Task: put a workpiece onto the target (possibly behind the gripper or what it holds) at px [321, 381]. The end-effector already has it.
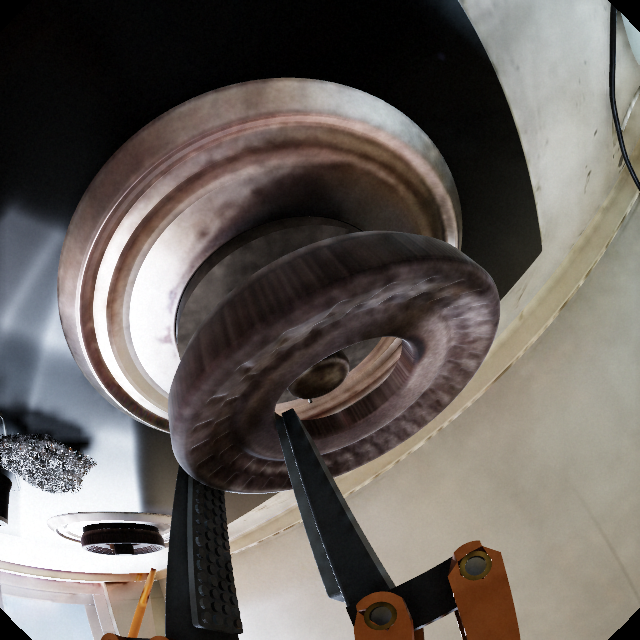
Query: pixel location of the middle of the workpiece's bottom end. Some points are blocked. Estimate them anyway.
(339, 377)
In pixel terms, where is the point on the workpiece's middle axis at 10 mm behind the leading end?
(351, 398)
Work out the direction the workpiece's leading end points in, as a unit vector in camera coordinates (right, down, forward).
[-0.39, -0.63, 0.67]
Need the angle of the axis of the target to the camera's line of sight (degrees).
59
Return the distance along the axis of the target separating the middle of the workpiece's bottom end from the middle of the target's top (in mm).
8.8
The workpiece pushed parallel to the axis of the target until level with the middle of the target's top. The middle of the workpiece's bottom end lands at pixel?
(329, 360)
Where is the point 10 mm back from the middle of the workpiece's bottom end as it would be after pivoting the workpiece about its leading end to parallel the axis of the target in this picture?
(351, 398)
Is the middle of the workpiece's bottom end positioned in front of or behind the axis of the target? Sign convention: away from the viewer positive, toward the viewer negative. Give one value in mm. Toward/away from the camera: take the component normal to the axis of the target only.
-10.6
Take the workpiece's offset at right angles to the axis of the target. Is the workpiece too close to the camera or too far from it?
Too close
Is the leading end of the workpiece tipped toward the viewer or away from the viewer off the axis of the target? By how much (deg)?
1 degree away
